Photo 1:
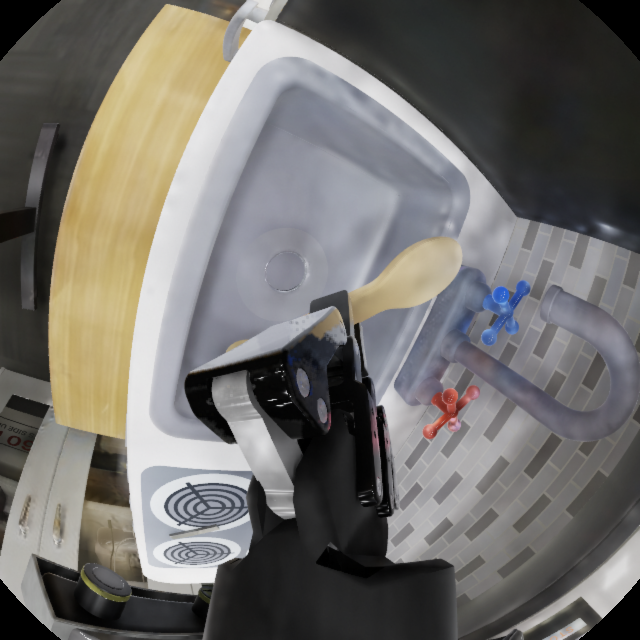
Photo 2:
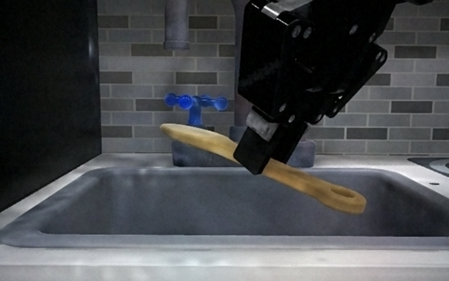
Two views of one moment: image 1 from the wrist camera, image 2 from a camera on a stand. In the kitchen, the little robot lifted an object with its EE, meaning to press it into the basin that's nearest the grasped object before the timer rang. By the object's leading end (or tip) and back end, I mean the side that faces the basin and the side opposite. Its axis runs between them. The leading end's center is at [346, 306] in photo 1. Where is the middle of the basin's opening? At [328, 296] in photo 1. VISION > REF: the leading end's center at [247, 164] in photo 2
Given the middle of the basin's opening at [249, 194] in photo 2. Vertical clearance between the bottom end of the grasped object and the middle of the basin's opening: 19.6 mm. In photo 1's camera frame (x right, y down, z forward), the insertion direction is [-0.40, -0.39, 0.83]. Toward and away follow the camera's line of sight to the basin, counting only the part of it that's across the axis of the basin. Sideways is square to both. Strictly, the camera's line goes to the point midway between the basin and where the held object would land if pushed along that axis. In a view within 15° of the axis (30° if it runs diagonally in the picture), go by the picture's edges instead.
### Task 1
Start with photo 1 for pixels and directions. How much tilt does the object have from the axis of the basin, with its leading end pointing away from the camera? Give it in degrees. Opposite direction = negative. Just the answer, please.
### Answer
1
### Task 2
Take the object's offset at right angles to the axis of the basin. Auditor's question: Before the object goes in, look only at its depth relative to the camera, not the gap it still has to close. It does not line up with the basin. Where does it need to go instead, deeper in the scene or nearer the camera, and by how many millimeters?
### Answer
Nearer the camera, 1 mm
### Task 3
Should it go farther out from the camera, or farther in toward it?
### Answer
Farther in toward the camera, 1 mm.
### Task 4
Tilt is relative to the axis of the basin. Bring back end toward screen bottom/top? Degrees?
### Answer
Toward screen top, 14°
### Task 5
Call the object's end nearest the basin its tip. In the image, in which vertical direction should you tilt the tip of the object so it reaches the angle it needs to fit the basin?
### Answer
Down
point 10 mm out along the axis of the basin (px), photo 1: [335, 302]
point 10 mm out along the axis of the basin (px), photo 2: [249, 179]
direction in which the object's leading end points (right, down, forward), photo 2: [-0.24, 0.95, 0.21]
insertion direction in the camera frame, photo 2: [-0.01, 0.99, 0.13]
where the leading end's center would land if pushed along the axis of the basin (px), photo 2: [247, 193]
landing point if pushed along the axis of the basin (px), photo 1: [331, 295]
